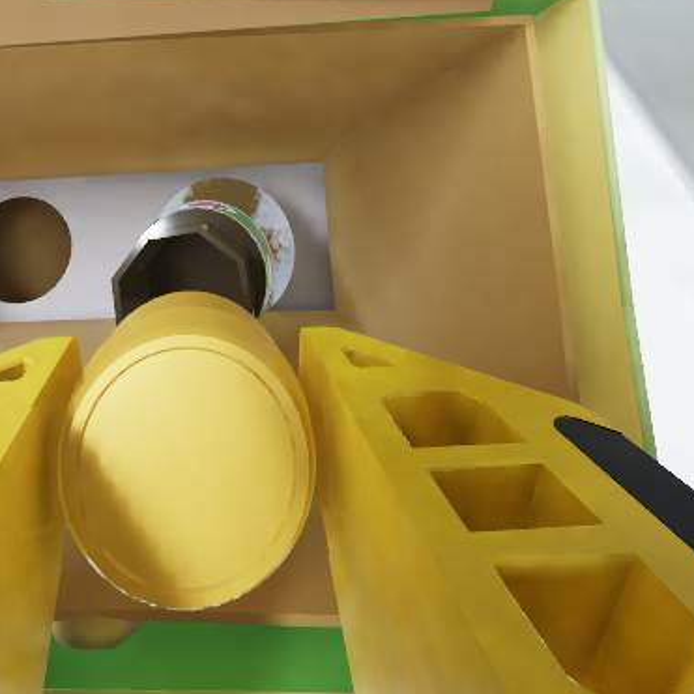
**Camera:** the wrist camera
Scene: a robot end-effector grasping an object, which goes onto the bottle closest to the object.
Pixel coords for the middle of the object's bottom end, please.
[190, 390]

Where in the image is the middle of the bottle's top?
[181, 297]

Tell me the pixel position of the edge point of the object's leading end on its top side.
[190, 290]

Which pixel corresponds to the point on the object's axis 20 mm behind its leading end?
[188, 427]

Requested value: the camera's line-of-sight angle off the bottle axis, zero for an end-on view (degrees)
11°

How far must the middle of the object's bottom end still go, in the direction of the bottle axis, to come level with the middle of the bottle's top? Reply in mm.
Can't tell exactly from nearly end-on: about 0 to 8 mm. A look from the side would help.

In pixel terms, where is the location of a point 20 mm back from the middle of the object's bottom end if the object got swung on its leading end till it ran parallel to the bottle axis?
[174, 431]

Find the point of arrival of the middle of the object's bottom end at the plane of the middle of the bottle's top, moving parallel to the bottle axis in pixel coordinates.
[193, 380]

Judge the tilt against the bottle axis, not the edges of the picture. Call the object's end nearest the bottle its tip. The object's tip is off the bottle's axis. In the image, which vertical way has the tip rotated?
Down

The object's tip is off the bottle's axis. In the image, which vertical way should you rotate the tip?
Up

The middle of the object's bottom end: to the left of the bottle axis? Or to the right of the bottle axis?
right

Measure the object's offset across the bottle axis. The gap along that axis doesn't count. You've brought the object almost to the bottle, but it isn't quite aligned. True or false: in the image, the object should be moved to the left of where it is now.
True

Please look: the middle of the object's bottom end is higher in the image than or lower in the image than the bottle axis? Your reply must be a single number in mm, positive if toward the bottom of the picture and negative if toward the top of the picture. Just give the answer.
14.8

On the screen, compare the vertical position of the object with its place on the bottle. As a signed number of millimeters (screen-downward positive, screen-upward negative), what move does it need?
-14.8 mm

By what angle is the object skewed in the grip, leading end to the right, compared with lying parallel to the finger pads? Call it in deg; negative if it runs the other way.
0

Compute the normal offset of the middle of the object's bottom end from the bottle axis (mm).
15.0 mm
